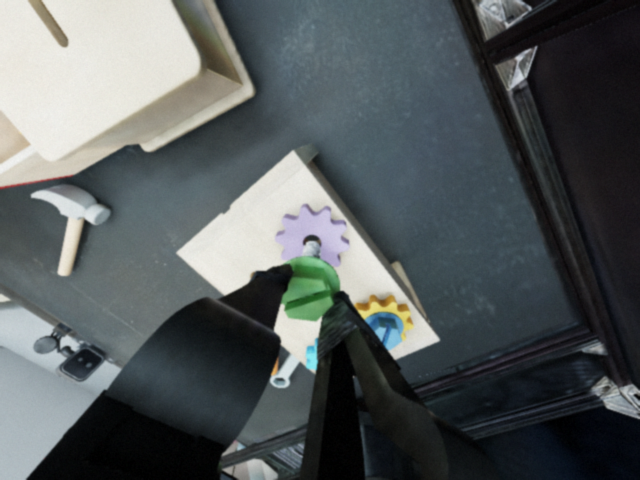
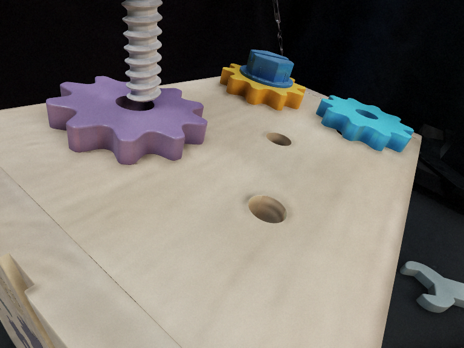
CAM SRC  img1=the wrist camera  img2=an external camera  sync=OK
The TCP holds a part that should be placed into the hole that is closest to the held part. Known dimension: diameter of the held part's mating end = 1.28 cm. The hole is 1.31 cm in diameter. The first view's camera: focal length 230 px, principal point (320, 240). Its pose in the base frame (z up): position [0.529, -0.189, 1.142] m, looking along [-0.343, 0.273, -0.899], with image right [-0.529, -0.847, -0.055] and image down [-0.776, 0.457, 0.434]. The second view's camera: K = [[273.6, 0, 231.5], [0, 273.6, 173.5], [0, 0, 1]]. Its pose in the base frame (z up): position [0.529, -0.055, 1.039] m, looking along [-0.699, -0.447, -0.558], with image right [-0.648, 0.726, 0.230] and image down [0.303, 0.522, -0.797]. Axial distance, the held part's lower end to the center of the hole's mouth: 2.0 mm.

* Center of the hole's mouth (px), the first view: (312, 243)
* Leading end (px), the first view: (312, 247)
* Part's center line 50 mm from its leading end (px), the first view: (305, 287)
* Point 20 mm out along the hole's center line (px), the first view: (309, 257)
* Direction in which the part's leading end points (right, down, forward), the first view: [0.03, -0.38, 0.93]
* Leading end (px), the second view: (142, 98)
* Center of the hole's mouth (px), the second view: (135, 102)
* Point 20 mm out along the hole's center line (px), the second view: (137, 43)
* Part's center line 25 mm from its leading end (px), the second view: (140, 20)
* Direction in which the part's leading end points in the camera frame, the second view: [-0.16, 0.81, 0.56]
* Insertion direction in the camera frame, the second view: [-0.23, 0.80, 0.56]
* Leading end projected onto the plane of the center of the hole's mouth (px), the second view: (142, 103)
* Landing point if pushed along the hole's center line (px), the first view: (312, 246)

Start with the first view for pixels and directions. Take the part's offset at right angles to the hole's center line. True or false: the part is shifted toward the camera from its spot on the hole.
False

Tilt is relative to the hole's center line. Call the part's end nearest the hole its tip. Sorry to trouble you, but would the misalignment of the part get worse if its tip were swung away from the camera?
Yes

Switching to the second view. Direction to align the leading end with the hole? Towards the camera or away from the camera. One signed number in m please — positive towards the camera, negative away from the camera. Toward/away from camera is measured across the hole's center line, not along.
0.000

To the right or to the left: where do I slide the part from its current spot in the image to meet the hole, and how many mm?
To the left, 2 mm

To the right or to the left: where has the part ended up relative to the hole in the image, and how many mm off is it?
To the right, 2 mm
